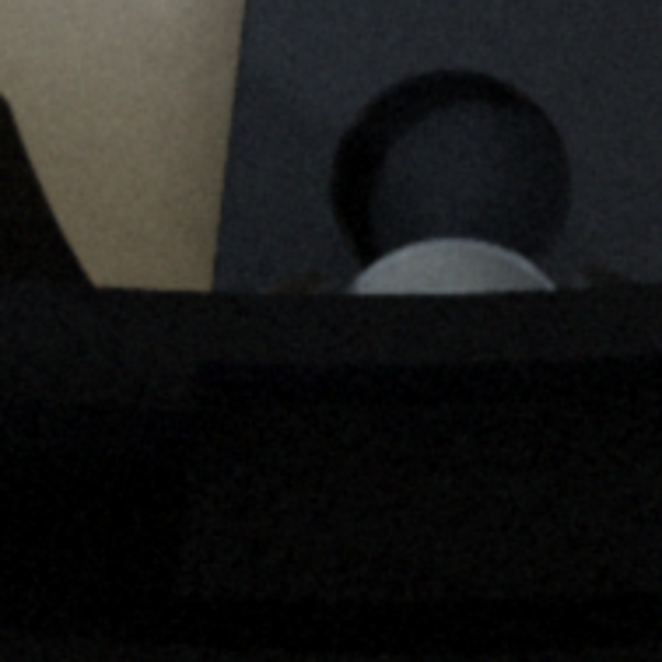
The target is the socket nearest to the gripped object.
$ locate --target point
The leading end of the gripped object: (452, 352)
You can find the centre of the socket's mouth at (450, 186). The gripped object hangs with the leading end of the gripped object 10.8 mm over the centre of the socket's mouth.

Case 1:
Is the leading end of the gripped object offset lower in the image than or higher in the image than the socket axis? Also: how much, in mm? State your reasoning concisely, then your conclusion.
Leading end at (452, 352), socket at (450, 186)
Gap along the axis ≈ 10.8 mm
Pushed straight in, it lands at (452, 341)
Its miss has a component of 155.2 px down in the image
Scale that way ≈ 7.02 px/mm
Offset = 155.2 / 7.02 = 22.1 mm
Answer: 22.1 mm lower
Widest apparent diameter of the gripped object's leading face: 249 px
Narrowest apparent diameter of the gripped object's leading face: 222 px
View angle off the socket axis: 1°
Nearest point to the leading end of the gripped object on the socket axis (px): (450, 187)
